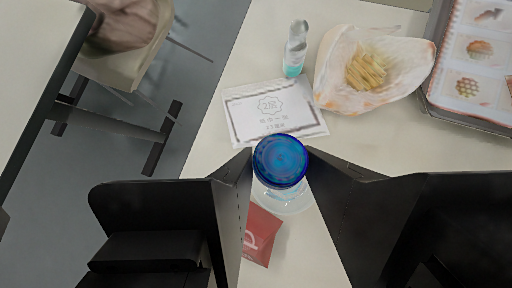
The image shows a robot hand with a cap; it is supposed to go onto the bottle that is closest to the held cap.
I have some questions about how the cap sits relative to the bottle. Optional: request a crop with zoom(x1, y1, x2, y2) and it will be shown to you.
zoom(230, 110, 360, 240)
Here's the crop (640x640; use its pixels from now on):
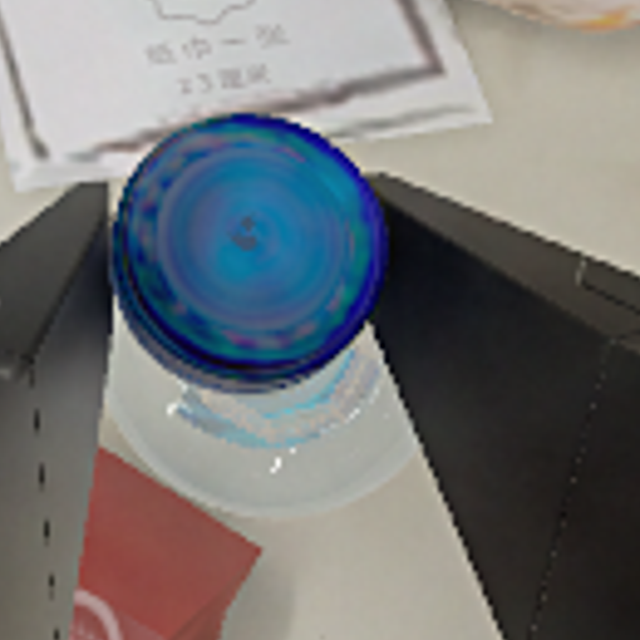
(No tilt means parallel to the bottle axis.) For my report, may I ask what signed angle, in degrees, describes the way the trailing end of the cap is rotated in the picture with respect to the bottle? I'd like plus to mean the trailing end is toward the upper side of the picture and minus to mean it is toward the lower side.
+12°
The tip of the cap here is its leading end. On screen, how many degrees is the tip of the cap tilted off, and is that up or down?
12°, down
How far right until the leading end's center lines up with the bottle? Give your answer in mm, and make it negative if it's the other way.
6
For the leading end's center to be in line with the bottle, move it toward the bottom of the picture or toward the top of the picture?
Down
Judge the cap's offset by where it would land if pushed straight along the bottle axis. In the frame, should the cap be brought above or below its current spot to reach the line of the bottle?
Below
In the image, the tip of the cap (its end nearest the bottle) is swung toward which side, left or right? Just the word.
left
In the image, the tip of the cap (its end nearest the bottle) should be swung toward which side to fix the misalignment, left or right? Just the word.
right
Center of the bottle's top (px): (281, 343)
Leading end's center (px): (235, 267)
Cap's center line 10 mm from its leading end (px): (245, 248)
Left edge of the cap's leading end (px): (111, 264)
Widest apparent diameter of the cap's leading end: 252 px
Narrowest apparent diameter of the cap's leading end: 239 px
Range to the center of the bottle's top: 11.9 cm
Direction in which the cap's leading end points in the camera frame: [0.01, 0.34, 0.94]
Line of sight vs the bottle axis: 6°
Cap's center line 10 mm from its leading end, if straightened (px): (236, 266)
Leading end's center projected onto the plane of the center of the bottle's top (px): (235, 267)
